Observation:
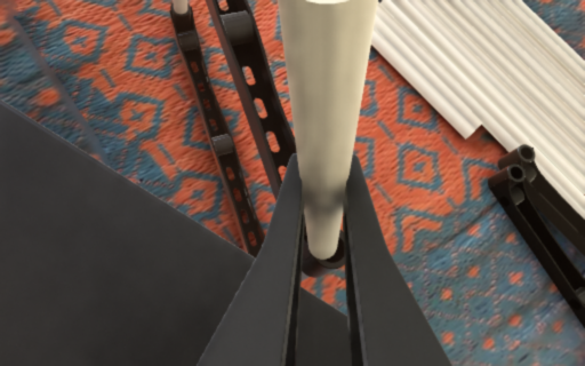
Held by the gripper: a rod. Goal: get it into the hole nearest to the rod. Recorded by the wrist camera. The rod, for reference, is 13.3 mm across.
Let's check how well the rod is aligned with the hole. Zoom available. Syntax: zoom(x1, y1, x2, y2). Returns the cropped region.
zoom(270, 180, 390, 300)
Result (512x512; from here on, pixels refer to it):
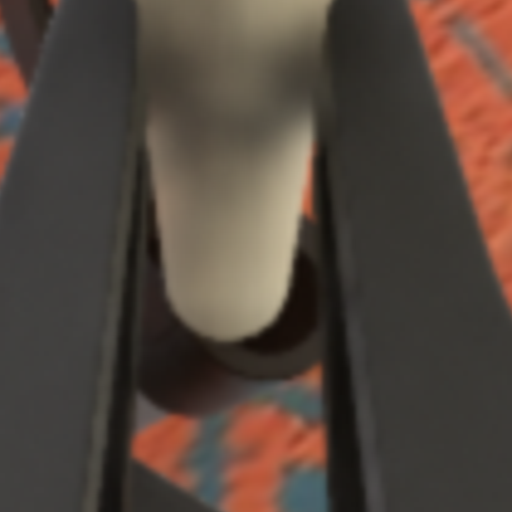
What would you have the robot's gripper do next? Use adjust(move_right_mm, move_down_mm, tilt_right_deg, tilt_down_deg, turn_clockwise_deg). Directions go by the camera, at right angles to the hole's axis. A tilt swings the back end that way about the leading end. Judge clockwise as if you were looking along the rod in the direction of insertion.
adjust(5.6, 0.6, 13, 0, 0)
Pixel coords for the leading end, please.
[226, 279]
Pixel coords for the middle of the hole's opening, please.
[265, 294]
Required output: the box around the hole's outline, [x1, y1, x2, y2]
[206, 234, 323, 354]
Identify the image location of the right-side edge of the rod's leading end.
[288, 278]
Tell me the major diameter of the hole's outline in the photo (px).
122
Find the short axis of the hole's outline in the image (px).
114
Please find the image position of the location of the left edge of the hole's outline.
[206, 292]
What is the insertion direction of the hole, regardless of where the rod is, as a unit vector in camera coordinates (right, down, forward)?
[-0.18, 0.31, 0.93]
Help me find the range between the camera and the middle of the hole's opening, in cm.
23.3 cm
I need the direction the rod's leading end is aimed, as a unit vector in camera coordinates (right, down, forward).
[0.06, 0.32, 0.95]
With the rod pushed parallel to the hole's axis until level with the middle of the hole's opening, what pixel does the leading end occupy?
[216, 287]
